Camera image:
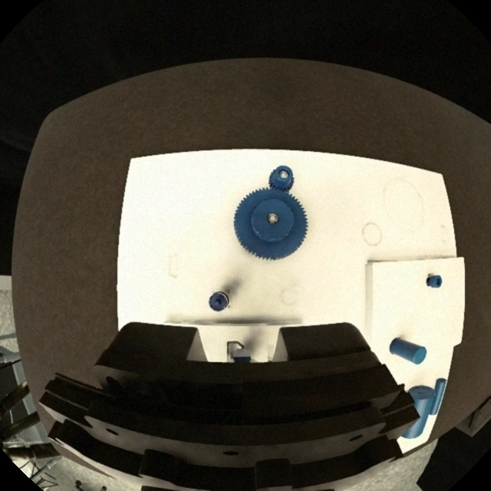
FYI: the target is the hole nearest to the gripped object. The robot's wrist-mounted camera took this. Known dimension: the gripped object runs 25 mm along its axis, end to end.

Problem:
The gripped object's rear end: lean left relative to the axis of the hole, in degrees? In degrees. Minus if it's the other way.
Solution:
-1
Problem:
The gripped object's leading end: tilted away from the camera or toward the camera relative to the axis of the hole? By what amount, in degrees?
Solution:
away, 2°
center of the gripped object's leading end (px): (242, 358)
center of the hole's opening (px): (235, 353)
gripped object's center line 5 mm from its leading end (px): (242, 360)
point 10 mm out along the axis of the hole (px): (234, 357)
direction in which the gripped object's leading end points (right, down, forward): [-0.01, 0.17, 0.99]
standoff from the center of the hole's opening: 6.5 mm
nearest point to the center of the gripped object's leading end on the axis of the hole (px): (235, 356)
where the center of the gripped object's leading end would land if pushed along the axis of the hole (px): (242, 355)
